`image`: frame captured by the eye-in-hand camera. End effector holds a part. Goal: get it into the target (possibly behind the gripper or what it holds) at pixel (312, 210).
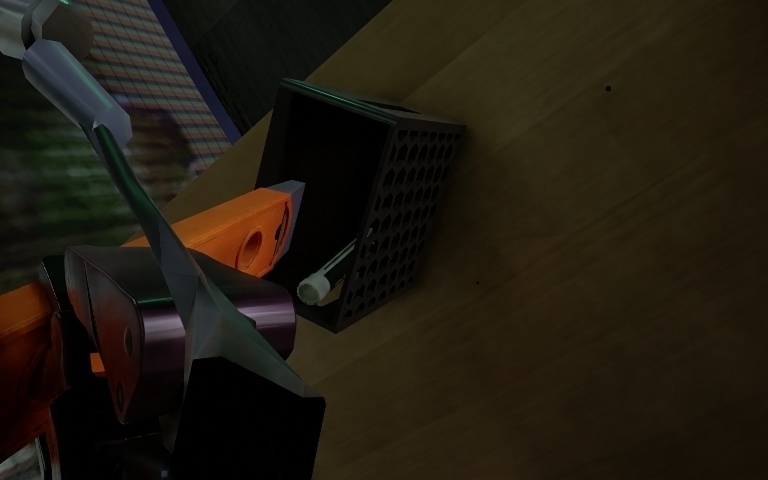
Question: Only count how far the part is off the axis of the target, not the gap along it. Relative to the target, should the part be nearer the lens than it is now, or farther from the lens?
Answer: Nearer
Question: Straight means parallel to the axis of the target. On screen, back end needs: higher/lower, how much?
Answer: Higher, 9°
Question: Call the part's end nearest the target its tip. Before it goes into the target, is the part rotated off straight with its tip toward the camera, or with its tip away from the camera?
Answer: It's rotated with its tip away from the camera.
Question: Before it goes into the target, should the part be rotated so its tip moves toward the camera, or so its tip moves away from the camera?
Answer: It should be rotated so its tip moves toward the camera.
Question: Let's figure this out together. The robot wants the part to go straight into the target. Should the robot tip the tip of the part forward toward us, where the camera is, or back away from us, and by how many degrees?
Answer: Forward toward us, 8 degrees.
